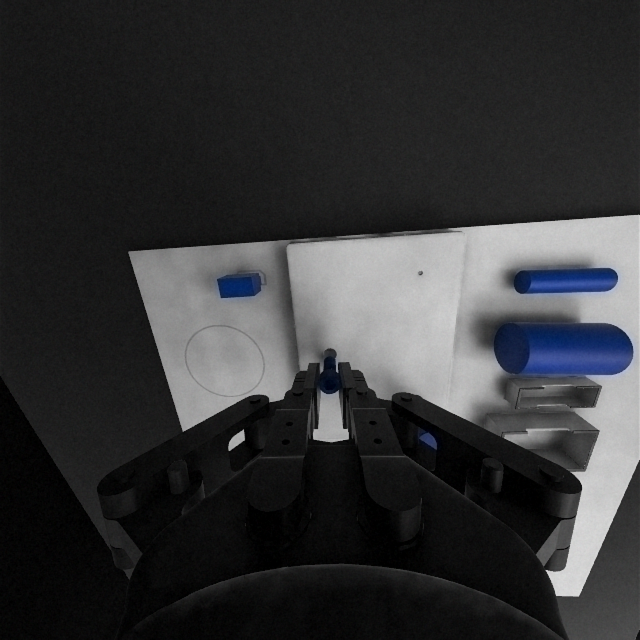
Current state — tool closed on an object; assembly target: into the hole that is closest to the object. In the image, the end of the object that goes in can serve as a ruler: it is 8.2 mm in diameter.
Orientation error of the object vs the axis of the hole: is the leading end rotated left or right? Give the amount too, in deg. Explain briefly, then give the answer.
Leading end at x=329, y=361
20 mm back along its center line: x=329, y=377
If it were straight, that would be at x=329, y=376
The difference has a component of 0.1 px right
At about 1.61 px/mm, that's 0.1 / 1.61 = 0.1 mm
Its tail end leans asin(0.1 / 20) = 0° that way
So: 0°

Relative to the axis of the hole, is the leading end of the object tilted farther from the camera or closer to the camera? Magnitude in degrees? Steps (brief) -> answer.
If it were straight, the object would be seen about 28° from end-on
It's seen about 30° from end-on
Its tail end leans 30 - 28 = 2° farther from the camera, so its leading end points closer to the camera
So: 2° closer

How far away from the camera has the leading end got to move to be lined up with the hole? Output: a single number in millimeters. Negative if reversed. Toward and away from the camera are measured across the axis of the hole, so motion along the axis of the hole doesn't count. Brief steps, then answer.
Leading end at x=329, y=361, hole at x=330, y=354
Gap along the axis ≈ 2.0 mm
Pushed straight in, it lands at x=329, y=359
Its miss has a component of 5.6 px farther from the camera
Scale that way ≈ 1.28 px/mm
Offset = 5.6 / 1.28 = 4.4 mm
So: -4.4
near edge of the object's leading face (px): x=329, y=356
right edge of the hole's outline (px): x=336, y=354
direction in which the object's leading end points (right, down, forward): [0.05, -0.36, 0.93]
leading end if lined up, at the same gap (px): x=329, y=355
